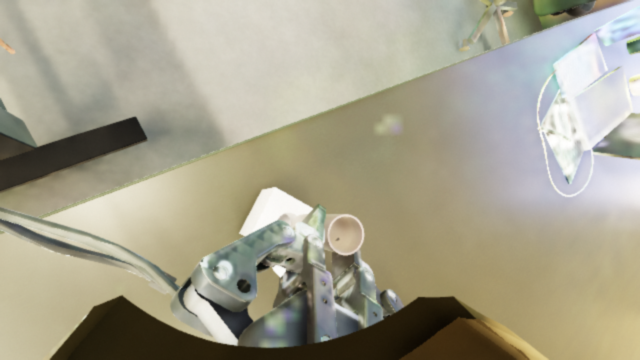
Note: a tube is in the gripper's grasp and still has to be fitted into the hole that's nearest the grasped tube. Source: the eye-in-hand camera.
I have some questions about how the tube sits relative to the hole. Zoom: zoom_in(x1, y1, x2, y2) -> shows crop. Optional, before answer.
zoom_in(250, 180, 370, 300)
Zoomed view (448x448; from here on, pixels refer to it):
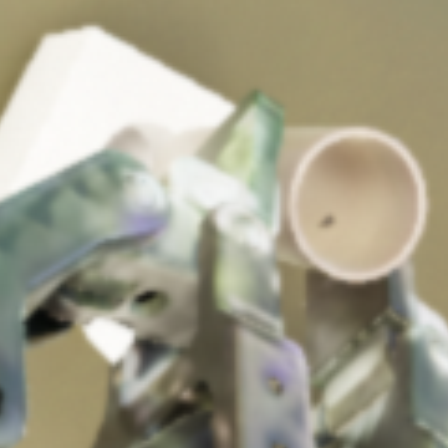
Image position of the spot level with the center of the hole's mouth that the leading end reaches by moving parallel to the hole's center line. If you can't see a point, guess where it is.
(154, 171)
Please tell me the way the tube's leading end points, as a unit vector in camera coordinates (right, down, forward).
[-0.34, 0.11, 0.93]
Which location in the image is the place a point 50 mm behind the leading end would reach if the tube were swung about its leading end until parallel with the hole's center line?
(300, 194)
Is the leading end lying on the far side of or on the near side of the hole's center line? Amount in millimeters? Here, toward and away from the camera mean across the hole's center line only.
far side, 2.9 mm
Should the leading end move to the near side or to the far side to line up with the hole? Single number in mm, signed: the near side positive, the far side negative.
2.9
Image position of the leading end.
(200, 178)
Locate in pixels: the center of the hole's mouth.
(144, 171)
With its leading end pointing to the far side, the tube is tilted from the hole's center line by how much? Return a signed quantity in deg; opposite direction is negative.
7
